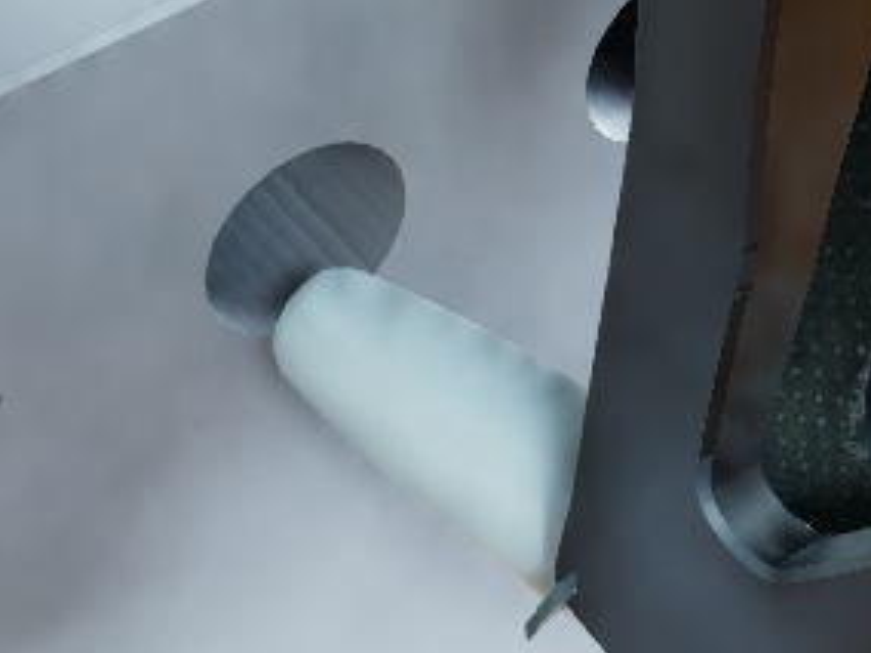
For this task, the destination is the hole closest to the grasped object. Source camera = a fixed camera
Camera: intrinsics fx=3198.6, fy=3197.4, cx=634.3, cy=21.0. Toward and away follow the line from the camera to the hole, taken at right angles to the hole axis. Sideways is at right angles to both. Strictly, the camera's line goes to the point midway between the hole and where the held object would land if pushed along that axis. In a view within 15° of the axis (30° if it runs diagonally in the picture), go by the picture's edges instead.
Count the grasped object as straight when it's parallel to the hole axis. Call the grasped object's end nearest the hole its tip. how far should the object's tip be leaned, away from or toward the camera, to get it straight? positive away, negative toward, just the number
+11°
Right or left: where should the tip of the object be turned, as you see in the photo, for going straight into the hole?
right
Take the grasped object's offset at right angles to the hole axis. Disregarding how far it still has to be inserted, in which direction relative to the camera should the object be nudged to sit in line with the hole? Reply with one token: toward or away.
toward
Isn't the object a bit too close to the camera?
No
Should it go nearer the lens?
Yes
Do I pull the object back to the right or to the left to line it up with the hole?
right
